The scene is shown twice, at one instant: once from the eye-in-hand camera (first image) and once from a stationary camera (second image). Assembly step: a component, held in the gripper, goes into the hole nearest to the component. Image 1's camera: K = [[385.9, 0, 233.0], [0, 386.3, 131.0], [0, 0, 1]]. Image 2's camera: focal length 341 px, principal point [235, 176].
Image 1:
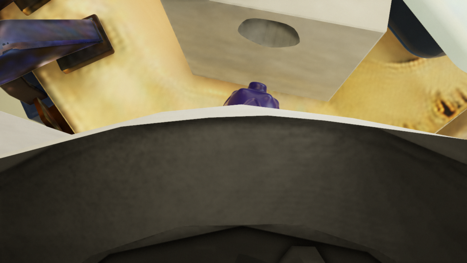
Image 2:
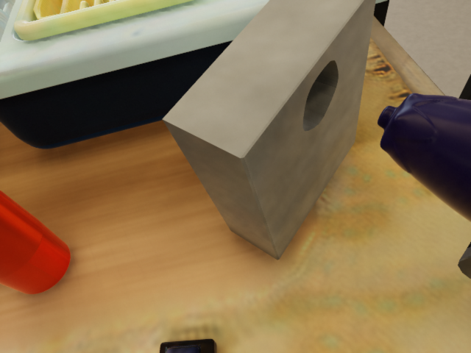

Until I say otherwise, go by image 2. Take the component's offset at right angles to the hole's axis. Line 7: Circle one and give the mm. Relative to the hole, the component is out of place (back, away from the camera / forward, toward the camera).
Forward, toward the camera, 1.3 mm

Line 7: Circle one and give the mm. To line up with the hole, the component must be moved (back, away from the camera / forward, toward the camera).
Back, away from the camera, 1.3 mm

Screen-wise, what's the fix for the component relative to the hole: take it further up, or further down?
Take it further down on the screen.

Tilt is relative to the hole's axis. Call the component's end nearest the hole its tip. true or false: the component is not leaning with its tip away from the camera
true

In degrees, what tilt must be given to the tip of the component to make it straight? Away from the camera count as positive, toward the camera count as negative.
+4.3°

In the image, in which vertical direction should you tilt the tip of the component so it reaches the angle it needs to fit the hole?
Down
